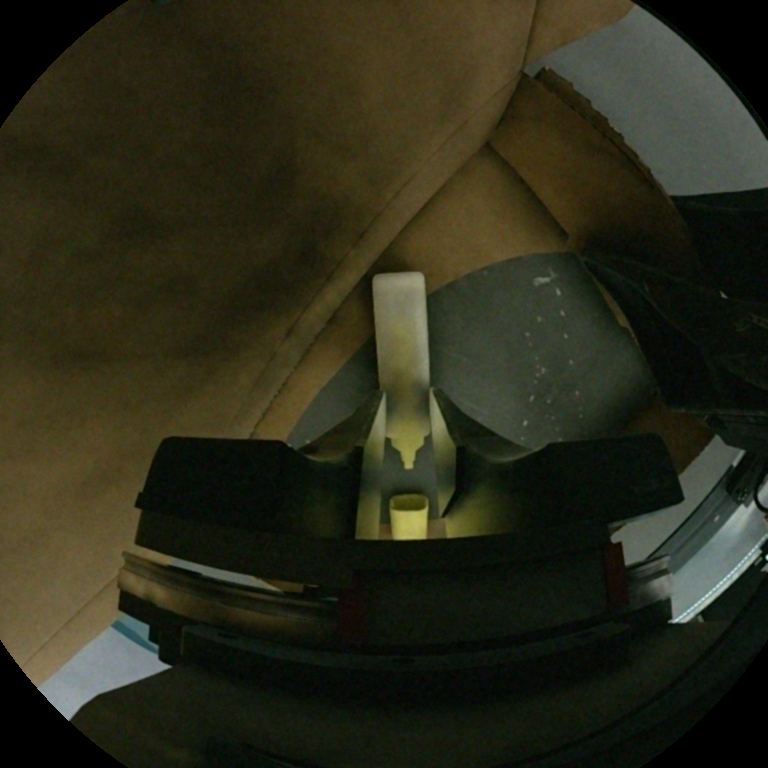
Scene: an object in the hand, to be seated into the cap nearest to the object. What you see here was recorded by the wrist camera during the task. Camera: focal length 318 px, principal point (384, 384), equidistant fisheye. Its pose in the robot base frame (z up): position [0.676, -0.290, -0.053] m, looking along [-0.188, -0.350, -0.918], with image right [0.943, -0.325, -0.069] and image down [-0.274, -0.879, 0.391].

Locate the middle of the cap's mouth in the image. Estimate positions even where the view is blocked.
(408, 502)
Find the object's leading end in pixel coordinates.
(408, 467)
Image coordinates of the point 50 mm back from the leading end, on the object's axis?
(404, 380)
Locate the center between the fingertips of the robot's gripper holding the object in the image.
(405, 386)
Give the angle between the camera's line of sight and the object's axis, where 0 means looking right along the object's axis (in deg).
55°
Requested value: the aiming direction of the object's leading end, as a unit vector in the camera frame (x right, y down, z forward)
[0.07, 0.94, 0.33]
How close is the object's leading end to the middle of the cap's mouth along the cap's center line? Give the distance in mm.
35.2 mm
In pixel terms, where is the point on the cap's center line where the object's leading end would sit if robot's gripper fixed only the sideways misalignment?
(407, 458)
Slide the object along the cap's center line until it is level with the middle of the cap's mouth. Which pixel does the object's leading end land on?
(409, 512)
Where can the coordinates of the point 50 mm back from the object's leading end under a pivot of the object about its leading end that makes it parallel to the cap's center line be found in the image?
(405, 382)
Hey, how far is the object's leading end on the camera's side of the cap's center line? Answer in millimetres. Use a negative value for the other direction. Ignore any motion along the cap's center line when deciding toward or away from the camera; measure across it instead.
9.0
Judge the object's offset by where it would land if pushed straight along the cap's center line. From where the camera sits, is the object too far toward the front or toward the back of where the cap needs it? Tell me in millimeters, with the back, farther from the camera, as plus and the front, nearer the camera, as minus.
-9.0 mm
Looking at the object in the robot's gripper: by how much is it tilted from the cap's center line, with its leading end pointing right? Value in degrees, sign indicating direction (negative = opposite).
1
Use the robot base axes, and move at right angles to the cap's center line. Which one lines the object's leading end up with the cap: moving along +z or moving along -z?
-z
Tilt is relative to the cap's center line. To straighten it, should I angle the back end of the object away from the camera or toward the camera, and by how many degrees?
Toward the camera, 3 degrees
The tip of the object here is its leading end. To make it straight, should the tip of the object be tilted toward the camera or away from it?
The tip should be tilted 3° away from the camera.
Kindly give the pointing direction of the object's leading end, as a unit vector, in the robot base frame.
[-0.25, -0.97, 0.06]
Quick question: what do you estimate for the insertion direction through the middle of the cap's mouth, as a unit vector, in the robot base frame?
[-0.26, -0.96, 0.00]
